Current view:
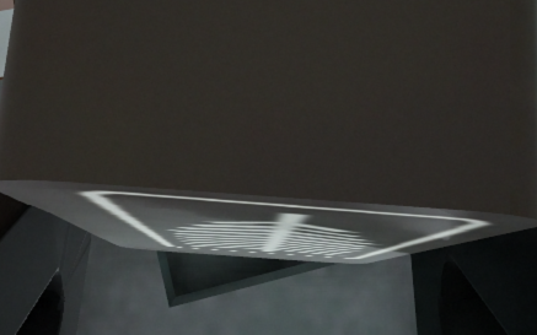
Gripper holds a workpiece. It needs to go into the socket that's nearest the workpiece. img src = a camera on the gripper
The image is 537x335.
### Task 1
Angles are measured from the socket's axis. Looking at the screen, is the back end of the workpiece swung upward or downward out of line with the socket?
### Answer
upward
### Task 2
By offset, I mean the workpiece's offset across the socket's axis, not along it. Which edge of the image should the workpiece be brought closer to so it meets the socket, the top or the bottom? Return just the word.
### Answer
bottom
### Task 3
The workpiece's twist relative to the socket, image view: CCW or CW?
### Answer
CW
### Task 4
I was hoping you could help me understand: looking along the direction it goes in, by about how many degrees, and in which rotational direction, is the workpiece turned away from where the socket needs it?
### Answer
18.1° clockwise
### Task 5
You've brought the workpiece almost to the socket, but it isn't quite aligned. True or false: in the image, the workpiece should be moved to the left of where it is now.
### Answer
False
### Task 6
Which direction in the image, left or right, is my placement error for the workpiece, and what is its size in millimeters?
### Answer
Left, 4.2 mm
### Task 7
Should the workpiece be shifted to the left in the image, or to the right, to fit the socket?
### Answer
It should be shifted to the right.
